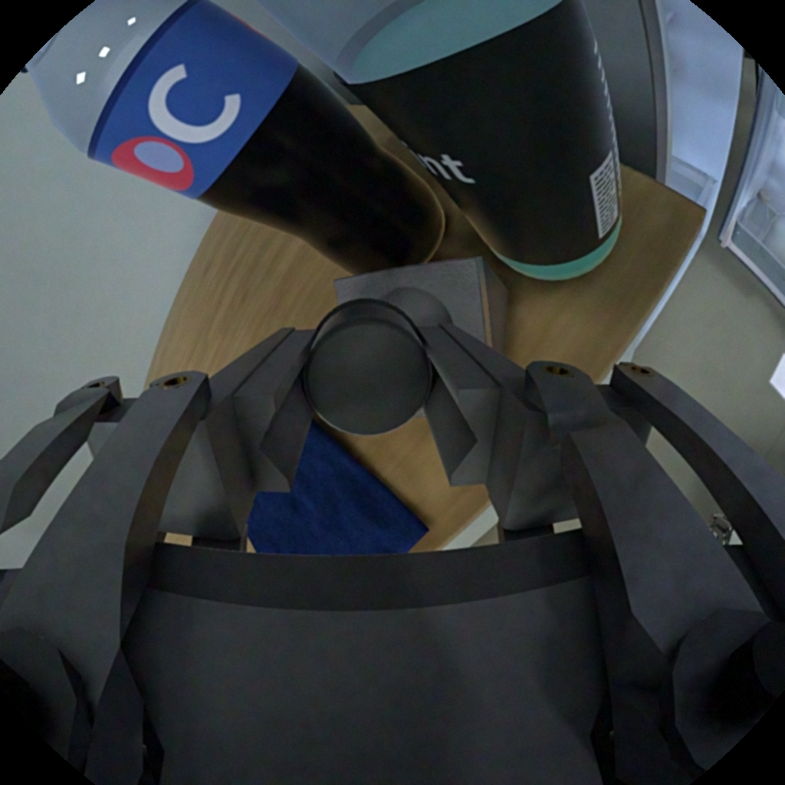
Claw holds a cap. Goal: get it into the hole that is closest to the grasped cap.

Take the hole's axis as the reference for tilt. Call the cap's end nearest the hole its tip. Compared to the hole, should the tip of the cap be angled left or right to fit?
Right.
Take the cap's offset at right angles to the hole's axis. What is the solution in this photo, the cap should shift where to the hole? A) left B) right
B
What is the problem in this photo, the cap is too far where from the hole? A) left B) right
A
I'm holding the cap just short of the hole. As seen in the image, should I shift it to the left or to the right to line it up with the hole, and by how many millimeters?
To the right, 5.3 mm
